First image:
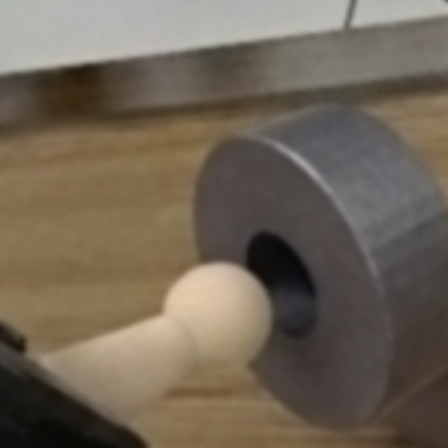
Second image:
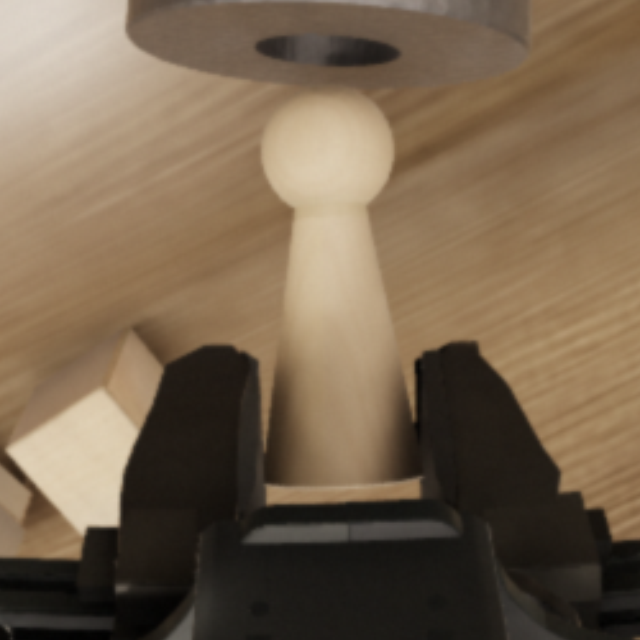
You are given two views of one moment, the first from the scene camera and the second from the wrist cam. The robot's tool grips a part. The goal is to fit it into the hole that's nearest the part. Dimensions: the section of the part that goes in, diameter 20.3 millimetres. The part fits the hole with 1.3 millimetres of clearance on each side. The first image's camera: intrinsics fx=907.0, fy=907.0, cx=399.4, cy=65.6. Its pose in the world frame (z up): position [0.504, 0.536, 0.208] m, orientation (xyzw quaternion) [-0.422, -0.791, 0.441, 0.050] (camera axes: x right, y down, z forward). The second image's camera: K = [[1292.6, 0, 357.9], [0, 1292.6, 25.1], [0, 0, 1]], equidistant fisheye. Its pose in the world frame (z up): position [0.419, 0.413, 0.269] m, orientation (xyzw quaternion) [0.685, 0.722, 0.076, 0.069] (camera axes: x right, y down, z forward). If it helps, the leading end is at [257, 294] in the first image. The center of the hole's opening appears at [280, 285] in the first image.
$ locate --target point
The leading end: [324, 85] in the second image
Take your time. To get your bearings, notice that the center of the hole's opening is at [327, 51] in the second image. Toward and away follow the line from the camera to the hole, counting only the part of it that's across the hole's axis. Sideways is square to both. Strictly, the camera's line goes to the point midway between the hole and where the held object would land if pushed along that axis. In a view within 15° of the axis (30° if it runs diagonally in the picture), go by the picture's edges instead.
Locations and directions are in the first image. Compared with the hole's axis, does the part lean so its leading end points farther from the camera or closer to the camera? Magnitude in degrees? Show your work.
Leading end at [257, 294]
30 mm back along its center line: [127, 371]
If it were straight, that would be at [118, 366]
The difference has a component of 5.2 px closer to the camera
At about 2.1 px/mm, that's 5.2 / 2.1 = 2.5 mm
Its back end leans asin(2.5 / 30) = 5° that way, so its leading end points farther from the camera
Final answer: 5 deg farther
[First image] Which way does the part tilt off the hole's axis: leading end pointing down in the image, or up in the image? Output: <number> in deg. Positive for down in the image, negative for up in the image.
-3
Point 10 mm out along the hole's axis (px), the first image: [239, 306]
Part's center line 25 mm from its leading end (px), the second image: [332, 247]
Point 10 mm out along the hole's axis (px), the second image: [324, 114]
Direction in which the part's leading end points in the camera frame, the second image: [-0.05, -0.97, 0.24]
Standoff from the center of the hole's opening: 5.6 mm
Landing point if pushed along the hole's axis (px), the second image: [326, 50]
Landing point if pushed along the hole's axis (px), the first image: [279, 282]
